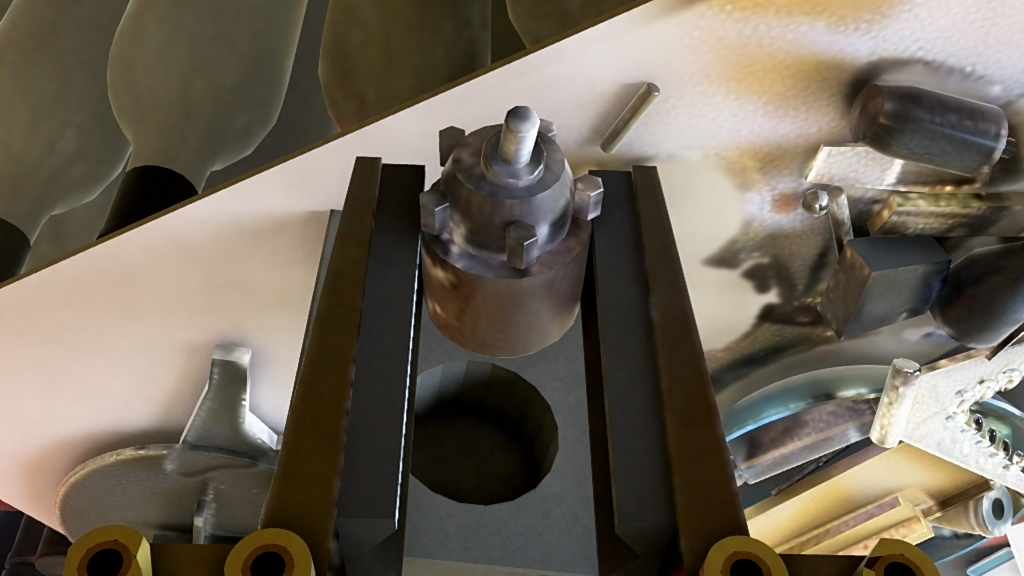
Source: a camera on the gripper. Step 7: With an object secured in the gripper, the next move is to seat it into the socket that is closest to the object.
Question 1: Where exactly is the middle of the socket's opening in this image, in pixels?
(476, 428)

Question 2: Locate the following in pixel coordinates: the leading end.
(501, 301)

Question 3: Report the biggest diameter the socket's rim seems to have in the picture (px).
169

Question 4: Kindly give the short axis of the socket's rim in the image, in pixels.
143

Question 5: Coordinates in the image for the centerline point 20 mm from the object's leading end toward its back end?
(505, 227)

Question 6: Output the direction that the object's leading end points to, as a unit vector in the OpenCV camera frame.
[-0.04, 0.65, 0.76]

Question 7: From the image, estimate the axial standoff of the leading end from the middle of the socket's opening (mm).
29.1

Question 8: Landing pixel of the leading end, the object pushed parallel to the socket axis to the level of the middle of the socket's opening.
(477, 390)

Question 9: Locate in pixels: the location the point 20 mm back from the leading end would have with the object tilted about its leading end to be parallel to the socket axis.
(522, 227)

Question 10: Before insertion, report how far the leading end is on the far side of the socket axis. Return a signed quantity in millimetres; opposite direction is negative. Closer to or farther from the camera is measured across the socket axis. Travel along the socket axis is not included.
9.3

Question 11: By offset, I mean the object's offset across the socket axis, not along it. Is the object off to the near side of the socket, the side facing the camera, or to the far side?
far

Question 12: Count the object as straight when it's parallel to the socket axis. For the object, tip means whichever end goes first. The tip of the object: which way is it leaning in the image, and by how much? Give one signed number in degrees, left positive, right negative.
-8°

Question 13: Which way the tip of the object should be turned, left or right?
It should be turned to the left.

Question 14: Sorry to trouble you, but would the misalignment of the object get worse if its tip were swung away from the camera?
Yes

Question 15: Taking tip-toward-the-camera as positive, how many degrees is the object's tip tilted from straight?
-2 degrees
